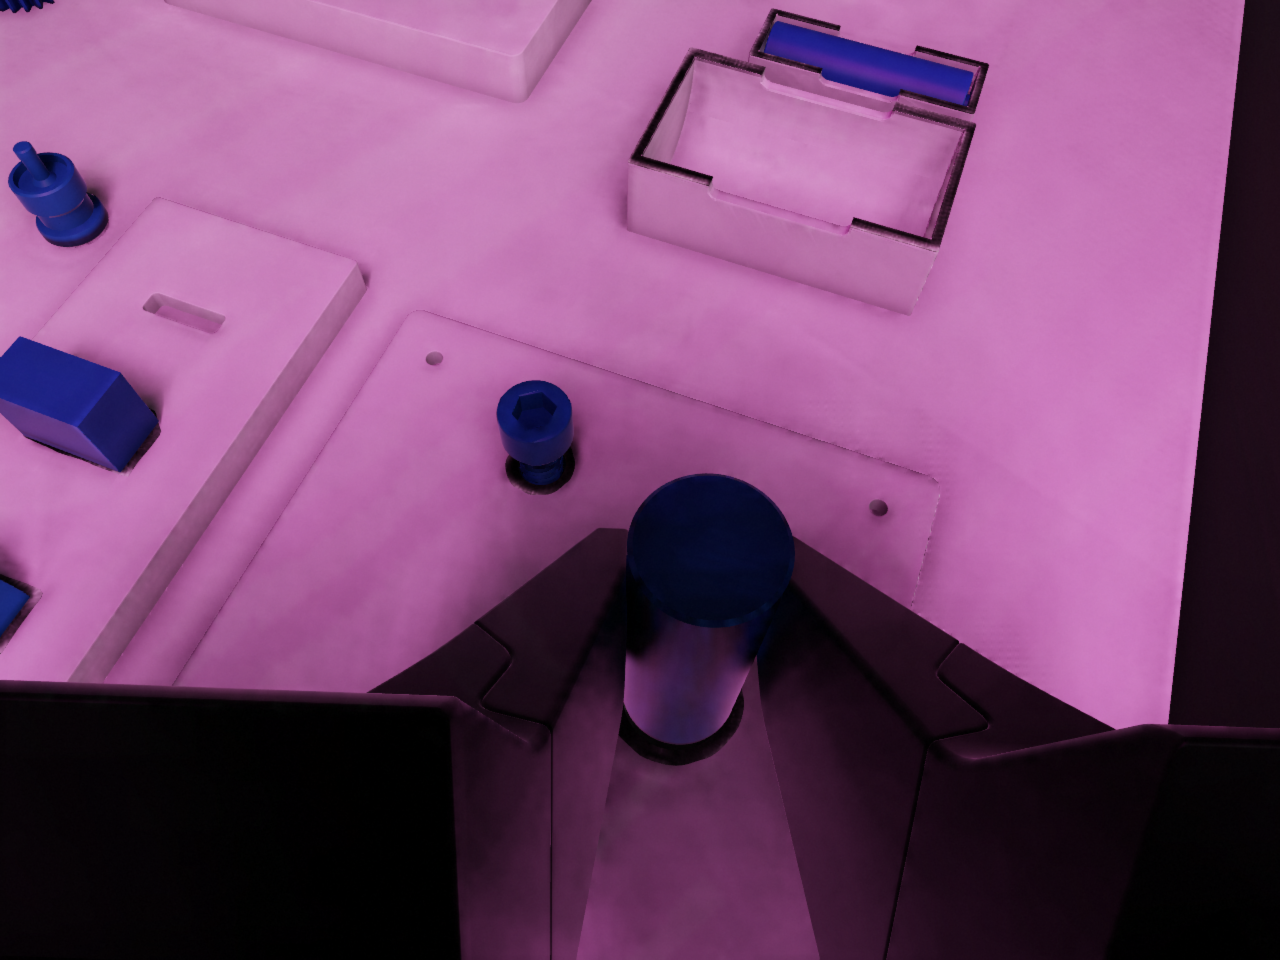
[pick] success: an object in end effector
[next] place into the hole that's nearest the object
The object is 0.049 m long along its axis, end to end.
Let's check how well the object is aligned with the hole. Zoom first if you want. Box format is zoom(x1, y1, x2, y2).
zoom(490, 470, 870, 850)
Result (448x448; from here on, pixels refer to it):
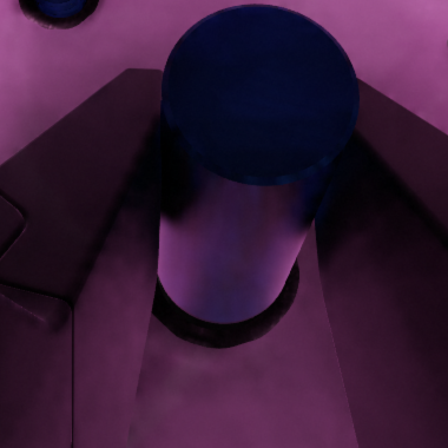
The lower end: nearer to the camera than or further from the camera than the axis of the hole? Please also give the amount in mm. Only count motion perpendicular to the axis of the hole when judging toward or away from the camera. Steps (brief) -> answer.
Lower end at [222, 256], hole at [218, 267]
Gap along the axis ≈ 21.1 mm
Pushed straight in, it lands at [213, 300]
Its miss has a component of 33.5 px nearer to the camera
Scale that way ≈ 7.2 px/mm
Offset = 33.5 / 7.2 = 4.7 mm
Answer: Nearer, 4.7 mm
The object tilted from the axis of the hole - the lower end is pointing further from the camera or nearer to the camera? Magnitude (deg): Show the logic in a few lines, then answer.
Lower end at [222, 256]
30 mm back along its center line: [241, 171]
If it were straight, that would be at [240, 168]
The difference has a component of 2.4 px nearer to the camera
At about 9.8 px/mm, that's 2.4 / 9.8 = 0.2 mm
Its top leans asin(0.2 / 30) = 0° that way
Answer: 0°
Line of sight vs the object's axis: 16°
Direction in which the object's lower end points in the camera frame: [-0.03, 0.47, 0.88]
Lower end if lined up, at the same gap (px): [228, 220]
